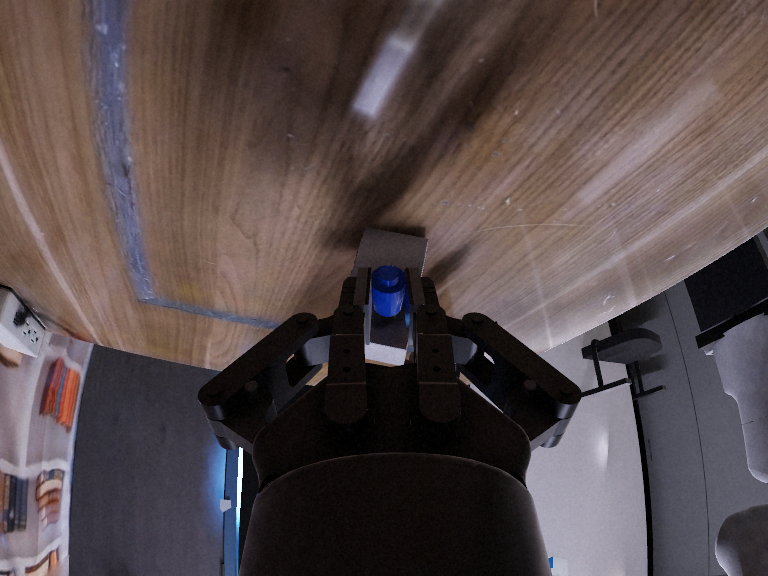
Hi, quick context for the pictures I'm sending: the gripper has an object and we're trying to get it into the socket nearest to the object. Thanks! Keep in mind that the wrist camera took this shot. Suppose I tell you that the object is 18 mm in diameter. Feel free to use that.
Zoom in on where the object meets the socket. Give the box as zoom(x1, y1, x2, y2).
zoom(340, 270, 440, 370)
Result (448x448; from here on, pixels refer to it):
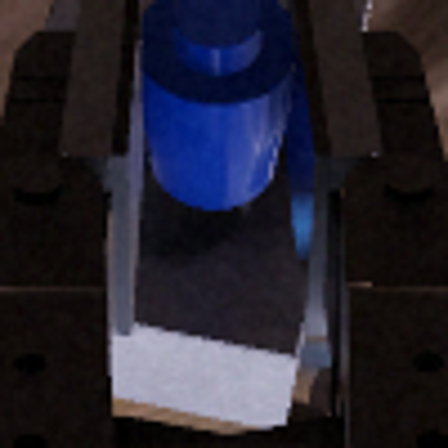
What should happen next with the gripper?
Swing the object's tail end 7 deg toward the camera, pivoting on its leading end. Move the object 5 mm left and 2 mm toward the camera. Then slide it straight in.
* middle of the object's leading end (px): [213, 157]
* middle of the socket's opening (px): [171, 182]
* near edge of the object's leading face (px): [212, 211]
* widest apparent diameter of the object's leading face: 126 px
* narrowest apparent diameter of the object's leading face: 104 px
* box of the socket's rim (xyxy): [90, 110, 253, 258]
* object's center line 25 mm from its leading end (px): [217, 31]
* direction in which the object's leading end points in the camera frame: [-0.01, 0.59, 0.81]
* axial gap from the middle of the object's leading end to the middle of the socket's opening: 3 mm
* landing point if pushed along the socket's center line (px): [213, 169]
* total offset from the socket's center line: 5 mm
